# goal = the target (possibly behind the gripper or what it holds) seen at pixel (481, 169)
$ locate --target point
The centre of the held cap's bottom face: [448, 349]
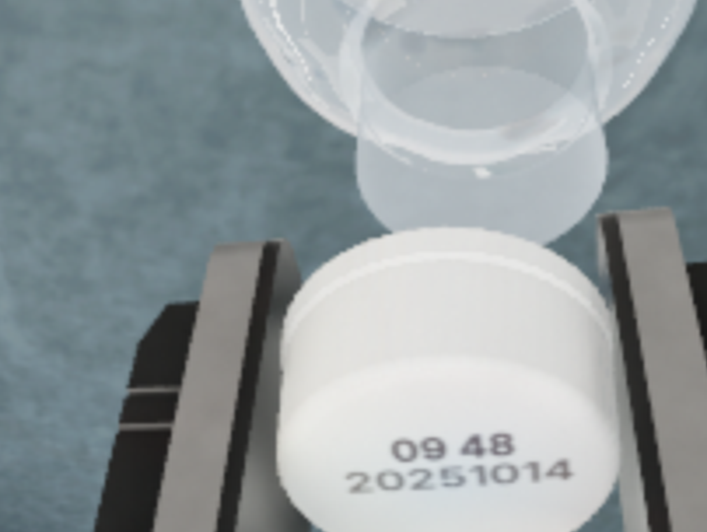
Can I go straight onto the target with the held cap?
Not yet. Move the held cap 3.8 mm right and 6.7 mm towards the camera. Then guide it straight on.
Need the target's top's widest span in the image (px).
252
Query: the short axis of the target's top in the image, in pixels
192
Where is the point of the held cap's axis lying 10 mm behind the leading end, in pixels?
[448, 434]
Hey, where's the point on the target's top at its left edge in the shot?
[355, 173]
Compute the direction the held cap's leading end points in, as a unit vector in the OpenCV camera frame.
[0.00, -0.67, 0.74]
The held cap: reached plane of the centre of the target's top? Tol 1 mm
no
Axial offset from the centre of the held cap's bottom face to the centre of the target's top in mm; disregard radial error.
17.3 mm
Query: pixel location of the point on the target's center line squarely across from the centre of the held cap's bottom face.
[488, 297]
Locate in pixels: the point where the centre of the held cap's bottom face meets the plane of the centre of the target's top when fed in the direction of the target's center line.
[445, 220]
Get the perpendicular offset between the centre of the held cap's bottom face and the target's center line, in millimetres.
7.7
